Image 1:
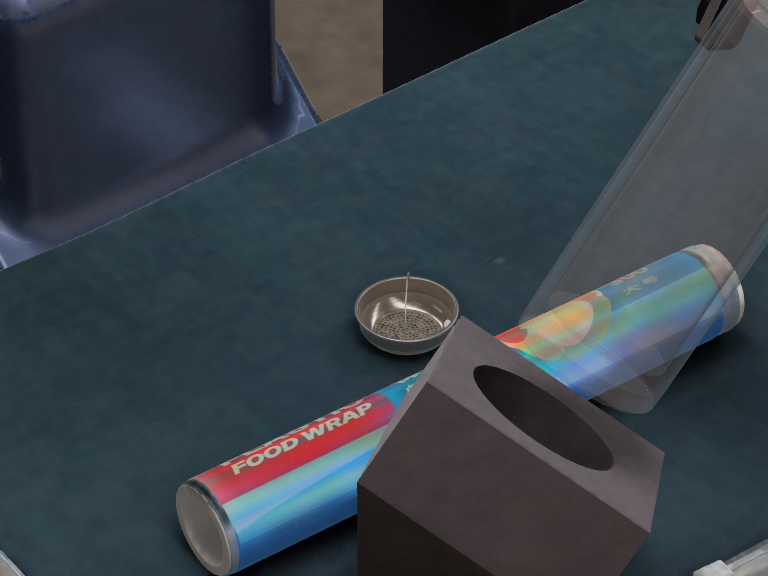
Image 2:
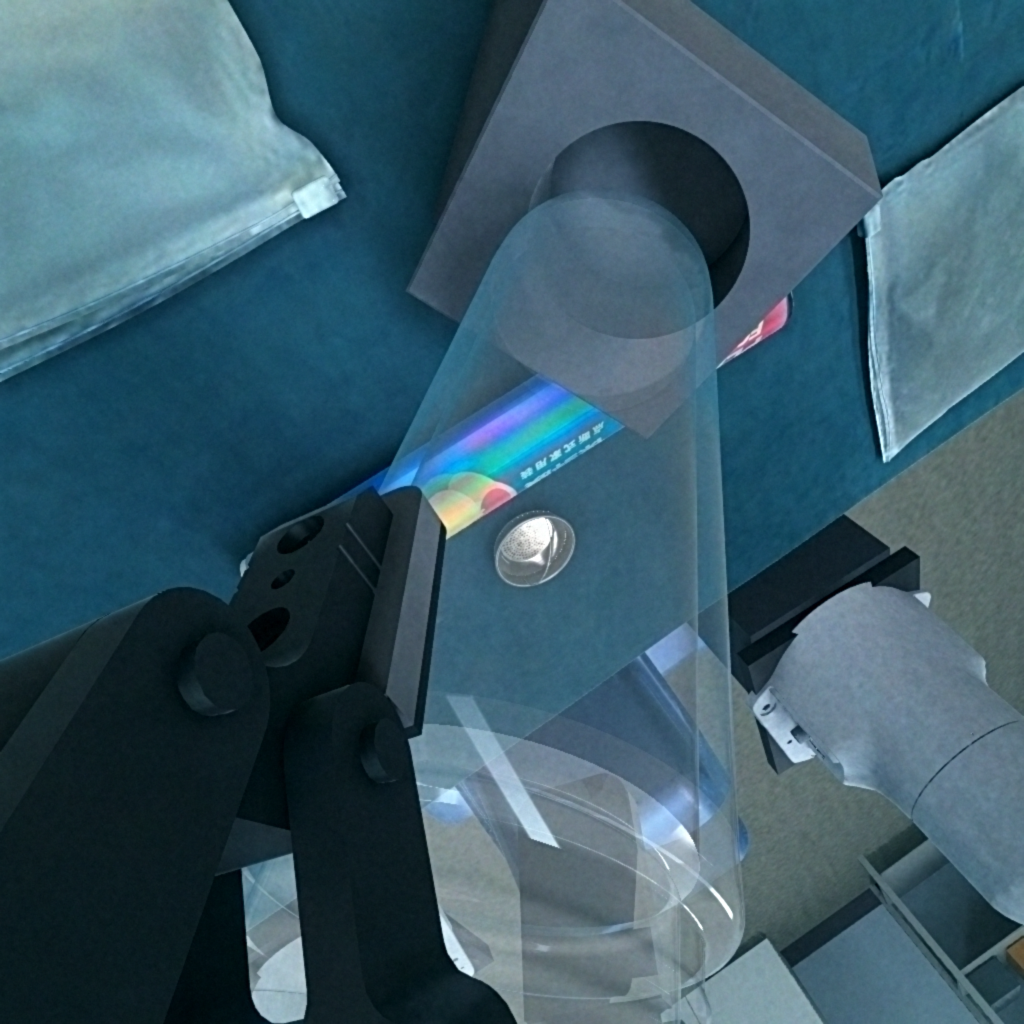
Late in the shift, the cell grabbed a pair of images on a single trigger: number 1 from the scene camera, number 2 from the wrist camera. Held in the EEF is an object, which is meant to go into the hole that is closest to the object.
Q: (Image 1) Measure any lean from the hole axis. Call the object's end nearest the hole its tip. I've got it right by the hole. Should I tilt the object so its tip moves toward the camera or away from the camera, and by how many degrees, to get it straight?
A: Tip toward the camera, 4.5°
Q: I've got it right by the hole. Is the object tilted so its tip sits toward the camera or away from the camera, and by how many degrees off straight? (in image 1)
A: Tip away from the camera, 4.5°
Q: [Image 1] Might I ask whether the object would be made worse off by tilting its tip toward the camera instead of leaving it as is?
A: No
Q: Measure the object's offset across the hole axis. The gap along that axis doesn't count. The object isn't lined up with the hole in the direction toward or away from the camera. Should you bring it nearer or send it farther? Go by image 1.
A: Nearer
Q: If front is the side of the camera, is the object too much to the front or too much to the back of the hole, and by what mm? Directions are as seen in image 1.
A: Too much to the back, 10.3 mm.
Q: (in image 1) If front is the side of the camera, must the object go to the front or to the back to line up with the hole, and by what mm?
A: To the front, 10.3 mm.
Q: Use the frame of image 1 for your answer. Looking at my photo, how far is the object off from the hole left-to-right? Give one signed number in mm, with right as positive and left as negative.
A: +1.3 mm
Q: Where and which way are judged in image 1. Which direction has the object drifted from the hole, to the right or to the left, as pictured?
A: It has drifted to the right.
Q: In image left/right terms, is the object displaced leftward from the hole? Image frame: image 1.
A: No
